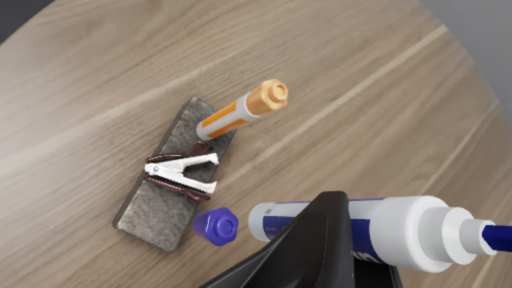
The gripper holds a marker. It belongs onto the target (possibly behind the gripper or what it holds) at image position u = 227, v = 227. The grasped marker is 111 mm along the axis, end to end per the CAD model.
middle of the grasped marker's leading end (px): (264, 221)
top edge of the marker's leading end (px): (266, 203)
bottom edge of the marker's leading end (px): (263, 240)
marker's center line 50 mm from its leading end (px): (327, 226)
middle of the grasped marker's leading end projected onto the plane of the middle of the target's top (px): (250, 220)
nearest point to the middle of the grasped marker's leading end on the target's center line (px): (240, 228)
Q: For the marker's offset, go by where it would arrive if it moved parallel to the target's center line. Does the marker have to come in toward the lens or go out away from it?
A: in
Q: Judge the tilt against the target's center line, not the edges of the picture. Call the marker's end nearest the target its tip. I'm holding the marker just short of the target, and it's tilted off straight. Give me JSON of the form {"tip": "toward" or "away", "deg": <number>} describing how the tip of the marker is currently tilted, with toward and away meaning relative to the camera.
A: {"tip": "away", "deg": 5}
